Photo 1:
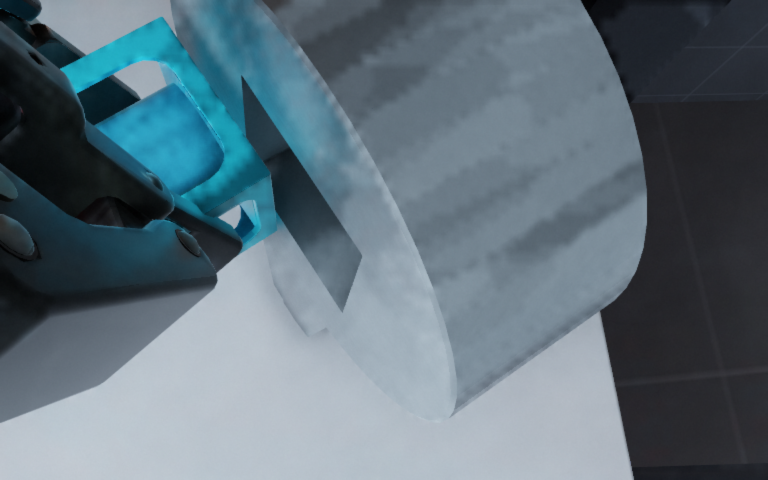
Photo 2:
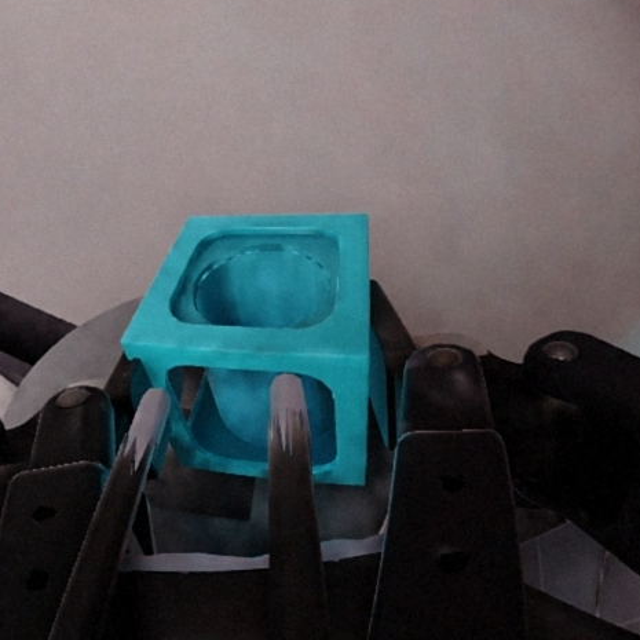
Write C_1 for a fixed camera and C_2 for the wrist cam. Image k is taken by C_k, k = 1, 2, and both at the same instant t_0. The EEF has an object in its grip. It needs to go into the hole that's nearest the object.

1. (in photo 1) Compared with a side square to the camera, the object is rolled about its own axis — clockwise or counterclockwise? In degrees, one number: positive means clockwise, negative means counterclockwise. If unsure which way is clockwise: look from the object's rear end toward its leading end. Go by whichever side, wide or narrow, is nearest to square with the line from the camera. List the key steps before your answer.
Across its leading end, its midline runs from [178, 65] to [275, 204]
Square to the camera, that would run from [176, 53] to [272, 209]
So it's rolled about 23° counterclockwise
=> -23
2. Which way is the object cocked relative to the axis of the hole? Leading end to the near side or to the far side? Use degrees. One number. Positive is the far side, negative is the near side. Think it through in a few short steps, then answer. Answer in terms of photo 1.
If it were straight, the object would be seen about 79° from end-on
It's seen about 82° from end-on
Its rear end leans 82 - 79 = 3° to the far side, so its leading end points to the near side
=> -3
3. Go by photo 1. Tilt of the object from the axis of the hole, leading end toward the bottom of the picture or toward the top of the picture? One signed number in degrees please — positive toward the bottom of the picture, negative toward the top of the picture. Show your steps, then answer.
Leading end at [226, 133]
10 mm back along its center line: [191, 153]
If it were straight, that would be at [190, 151]
The difference has a component of 2.2 px toward the bottom of the picture
At about 4.14 px/mm, that's 2.2 / 4.14 = 0.5 mm
Its rear end leans asin(0.5 / 10) = 3° that way, so its leading end points toward the top of the picture
=> -3
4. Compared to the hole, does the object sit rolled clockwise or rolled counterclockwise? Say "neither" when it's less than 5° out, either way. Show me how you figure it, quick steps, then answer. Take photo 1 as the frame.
Across its leading end, its midline runs from [178, 65] to [275, 204]
Matched to the hole, that would run from [179, 67] to [275, 202]
So it's rolled about 3° clockwise
=> neither
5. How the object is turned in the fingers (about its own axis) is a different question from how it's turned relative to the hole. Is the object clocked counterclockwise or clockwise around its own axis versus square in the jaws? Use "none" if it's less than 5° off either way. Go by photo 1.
clockwise
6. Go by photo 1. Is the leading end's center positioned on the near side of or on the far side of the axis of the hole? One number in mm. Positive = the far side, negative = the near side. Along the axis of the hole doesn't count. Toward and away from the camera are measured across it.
18.2
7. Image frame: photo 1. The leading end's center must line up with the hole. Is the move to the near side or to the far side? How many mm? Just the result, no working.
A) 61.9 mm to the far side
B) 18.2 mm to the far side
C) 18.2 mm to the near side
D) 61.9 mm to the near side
C
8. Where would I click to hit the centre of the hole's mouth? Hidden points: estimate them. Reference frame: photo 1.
[296, 206]
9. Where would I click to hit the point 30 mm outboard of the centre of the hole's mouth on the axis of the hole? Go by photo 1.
[181, 270]
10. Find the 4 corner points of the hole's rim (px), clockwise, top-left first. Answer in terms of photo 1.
[241, 74], [363, 253], [342, 313], [248, 171]
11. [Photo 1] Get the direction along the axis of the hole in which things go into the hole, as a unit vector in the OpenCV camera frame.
[0.82, -0.49, 0.30]
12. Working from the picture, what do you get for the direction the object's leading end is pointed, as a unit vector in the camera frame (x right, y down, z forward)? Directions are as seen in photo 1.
[0.81, -0.53, 0.24]
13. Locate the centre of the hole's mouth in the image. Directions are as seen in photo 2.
[176, 429]
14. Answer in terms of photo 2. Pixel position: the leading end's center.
[283, 405]
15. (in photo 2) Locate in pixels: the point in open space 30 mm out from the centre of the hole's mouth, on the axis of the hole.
[142, 362]
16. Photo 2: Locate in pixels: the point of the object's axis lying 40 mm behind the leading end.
[261, 288]
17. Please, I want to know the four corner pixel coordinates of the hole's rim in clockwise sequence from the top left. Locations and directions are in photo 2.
[124, 357], [271, 363], [249, 520], [75, 495]
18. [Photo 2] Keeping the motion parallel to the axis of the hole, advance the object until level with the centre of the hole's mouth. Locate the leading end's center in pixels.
[284, 410]
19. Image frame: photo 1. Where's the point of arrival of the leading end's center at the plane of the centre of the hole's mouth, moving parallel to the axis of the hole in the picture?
[236, 128]
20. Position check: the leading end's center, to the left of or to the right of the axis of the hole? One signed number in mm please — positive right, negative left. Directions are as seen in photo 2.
29.0
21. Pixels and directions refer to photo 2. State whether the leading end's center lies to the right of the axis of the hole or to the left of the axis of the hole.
right
